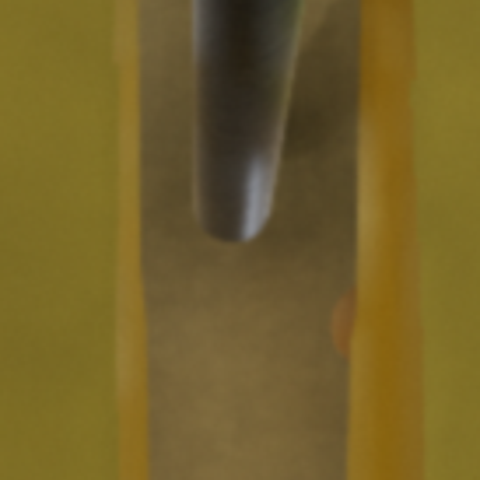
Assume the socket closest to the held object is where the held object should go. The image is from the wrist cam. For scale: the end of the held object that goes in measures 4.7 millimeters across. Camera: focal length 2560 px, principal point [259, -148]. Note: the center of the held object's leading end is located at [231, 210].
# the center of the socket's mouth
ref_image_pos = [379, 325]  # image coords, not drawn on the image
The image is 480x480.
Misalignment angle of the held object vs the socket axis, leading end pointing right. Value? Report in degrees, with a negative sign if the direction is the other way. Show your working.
Leading end at [231, 210]
30 mm back along its center line: [245, 28]
If it were straight, that would be at [149, 11]
The difference has a component of 85.4 px right
At about 21.62 px/mm, that's 85.4 / 21.62 = 4.0 mm
Its rear end leans asin(4.0 / 30) = 8° that way, so its leading end points left
Answer: -8
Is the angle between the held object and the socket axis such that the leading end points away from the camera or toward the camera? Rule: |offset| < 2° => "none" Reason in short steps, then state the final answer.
Leading end at [231, 210]
30 mm back along its center line: [245, 28]
If it were straight, that would be at [149, 11]
The difference has a component of 45.0 px toward the camera
At about 19.85 px/mm, that's 45.0 / 19.85 = 2.3 mm
Its rear end leans asin(2.3 / 30) = 4° that way, so its leading end points away from the camera
Answer: Away
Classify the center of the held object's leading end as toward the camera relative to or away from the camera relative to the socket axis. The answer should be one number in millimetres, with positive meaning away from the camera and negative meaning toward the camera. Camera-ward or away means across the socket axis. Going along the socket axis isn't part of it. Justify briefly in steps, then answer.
Leading end at [231, 210], socket at [379, 325]
Gap along the axis ≈ 2.3 mm
Pushed straight in, it lands at [236, 222]
Its miss has a component of 145.2 px away from the camera
Scale that way ≈ 16.97 px/mm
Offset = 145.2 / 16.97 = 8.6 mm
Answer: 8.6
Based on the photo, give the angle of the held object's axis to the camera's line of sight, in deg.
16
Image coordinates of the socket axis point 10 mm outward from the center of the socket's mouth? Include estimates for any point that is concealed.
[364, 274]
